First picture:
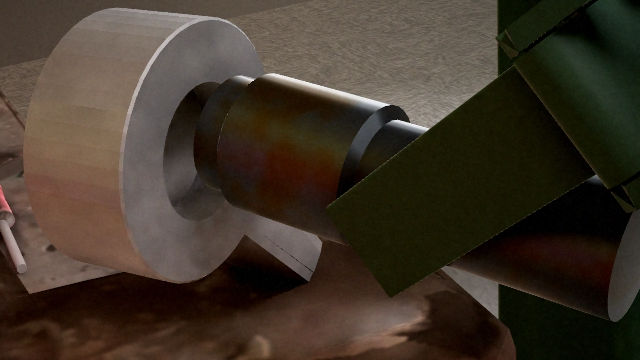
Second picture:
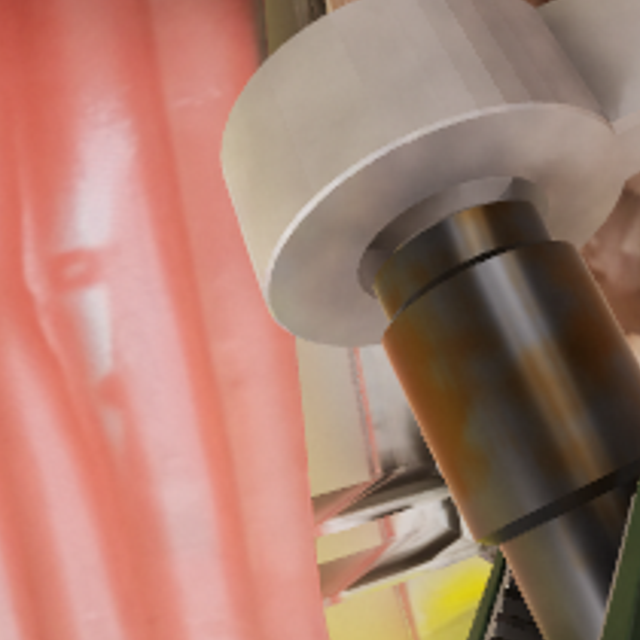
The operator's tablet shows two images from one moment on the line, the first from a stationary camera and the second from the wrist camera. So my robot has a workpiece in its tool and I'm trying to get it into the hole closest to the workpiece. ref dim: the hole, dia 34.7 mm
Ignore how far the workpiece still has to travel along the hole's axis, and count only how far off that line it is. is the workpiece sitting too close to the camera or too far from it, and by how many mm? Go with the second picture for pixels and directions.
too close to the camera, 6.6 mm
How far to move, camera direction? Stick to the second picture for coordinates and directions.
6.6 mm away from the camera.
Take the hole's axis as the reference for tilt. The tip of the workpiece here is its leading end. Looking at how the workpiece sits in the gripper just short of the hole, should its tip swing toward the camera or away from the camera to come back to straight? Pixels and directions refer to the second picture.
Its tip should swing 7° away from the camera.
